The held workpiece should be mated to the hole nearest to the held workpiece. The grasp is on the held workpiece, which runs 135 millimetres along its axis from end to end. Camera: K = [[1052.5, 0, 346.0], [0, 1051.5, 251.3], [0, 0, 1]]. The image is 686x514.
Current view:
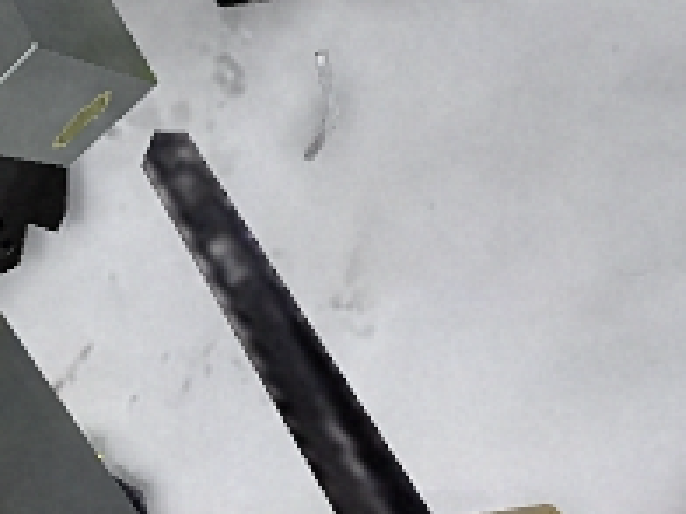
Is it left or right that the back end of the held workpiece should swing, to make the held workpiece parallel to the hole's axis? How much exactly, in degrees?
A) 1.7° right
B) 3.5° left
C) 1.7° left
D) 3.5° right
C
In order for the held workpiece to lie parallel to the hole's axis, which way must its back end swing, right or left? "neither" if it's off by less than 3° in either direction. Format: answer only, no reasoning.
neither
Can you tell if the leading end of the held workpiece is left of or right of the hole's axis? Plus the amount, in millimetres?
right, 10 mm
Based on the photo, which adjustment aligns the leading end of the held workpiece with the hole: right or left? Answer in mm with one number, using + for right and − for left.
-10
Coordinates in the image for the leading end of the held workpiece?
[152, 133]
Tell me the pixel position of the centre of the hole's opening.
[82, 120]
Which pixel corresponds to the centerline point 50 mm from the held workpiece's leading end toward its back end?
[300, 374]
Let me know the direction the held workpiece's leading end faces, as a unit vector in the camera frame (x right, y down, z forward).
[-0.52, -0.81, 0.28]
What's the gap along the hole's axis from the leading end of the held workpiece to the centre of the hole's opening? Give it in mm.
8 mm
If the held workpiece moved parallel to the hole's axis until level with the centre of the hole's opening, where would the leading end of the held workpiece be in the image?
[132, 98]
